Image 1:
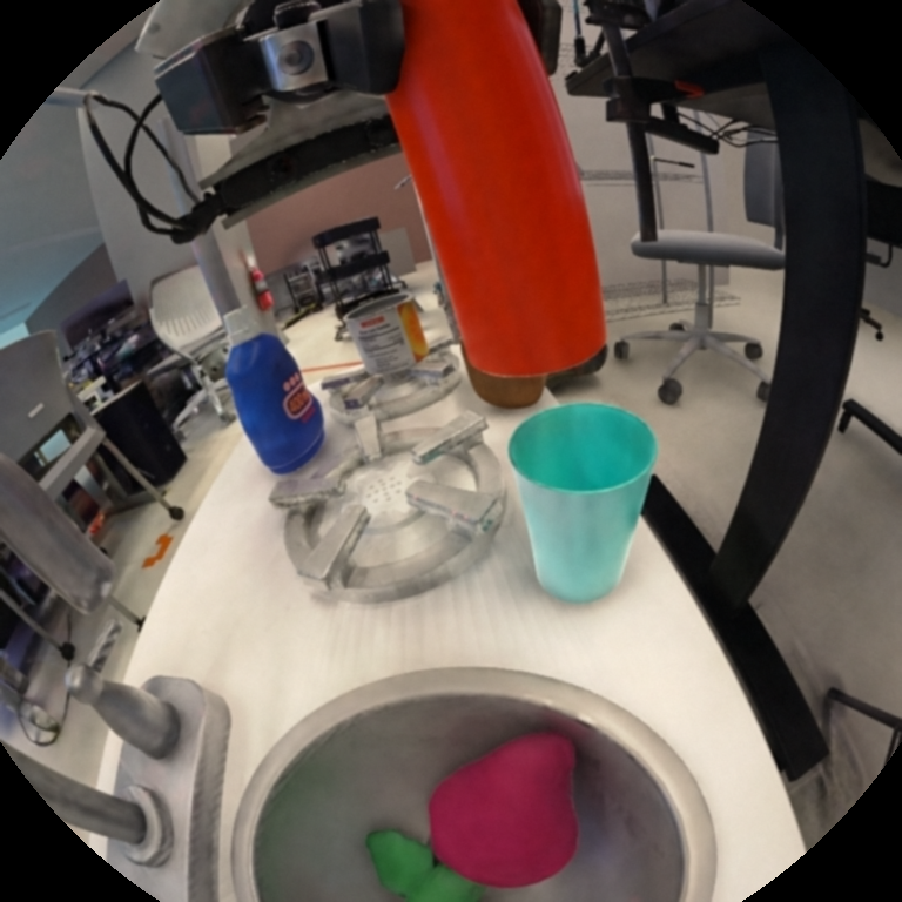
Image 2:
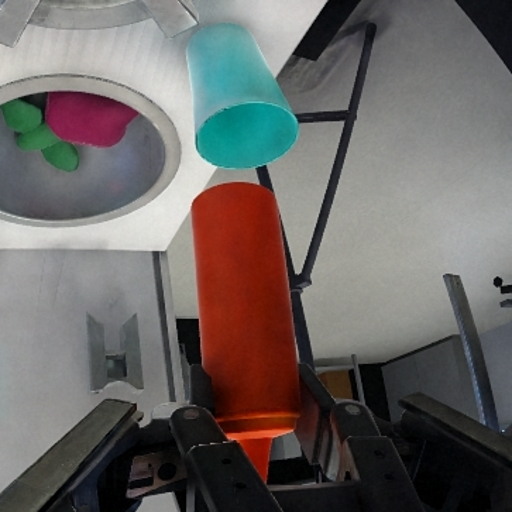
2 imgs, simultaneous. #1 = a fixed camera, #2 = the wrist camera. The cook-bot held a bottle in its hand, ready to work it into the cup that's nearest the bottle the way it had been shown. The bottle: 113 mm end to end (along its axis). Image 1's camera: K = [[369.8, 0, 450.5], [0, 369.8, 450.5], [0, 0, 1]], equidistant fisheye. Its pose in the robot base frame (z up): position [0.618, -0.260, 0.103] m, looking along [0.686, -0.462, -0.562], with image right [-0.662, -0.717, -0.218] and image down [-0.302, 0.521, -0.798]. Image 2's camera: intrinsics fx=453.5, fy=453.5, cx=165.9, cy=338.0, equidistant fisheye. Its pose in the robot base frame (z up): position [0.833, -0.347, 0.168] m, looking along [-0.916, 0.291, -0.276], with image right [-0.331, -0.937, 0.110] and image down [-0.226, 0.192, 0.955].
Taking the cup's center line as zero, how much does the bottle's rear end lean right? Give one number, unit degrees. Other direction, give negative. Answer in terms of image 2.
-4
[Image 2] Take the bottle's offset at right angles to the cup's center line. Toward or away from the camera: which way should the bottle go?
Away from the camera
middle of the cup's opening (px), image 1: [582, 440]
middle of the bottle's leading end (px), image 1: [537, 344]
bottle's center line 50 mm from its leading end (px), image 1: [486, 145]
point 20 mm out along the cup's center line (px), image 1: [580, 383]
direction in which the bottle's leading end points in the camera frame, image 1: [0.28, 0.76, 0.59]
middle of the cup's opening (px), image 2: [247, 138]
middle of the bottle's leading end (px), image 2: [233, 204]
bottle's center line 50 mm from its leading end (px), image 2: [245, 320]
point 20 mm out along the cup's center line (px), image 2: [257, 172]
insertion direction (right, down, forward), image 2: [-0.11, -0.95, 0.28]
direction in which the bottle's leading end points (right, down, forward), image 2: [-0.03, -0.96, 0.27]
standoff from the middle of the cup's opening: 35.9 mm
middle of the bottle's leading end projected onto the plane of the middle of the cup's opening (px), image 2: [219, 139]
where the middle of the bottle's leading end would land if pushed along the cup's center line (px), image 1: [548, 457]
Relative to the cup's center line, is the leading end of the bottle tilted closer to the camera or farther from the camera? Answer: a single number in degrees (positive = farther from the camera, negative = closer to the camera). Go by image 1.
+3
